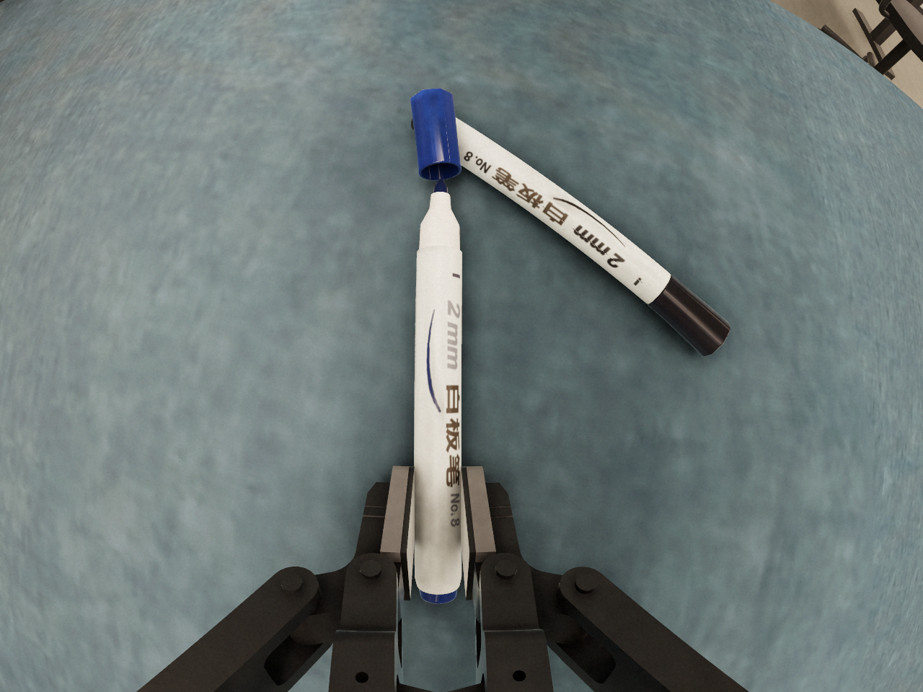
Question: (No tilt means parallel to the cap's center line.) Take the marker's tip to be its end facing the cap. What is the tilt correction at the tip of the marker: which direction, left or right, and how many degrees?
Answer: Left, 7°
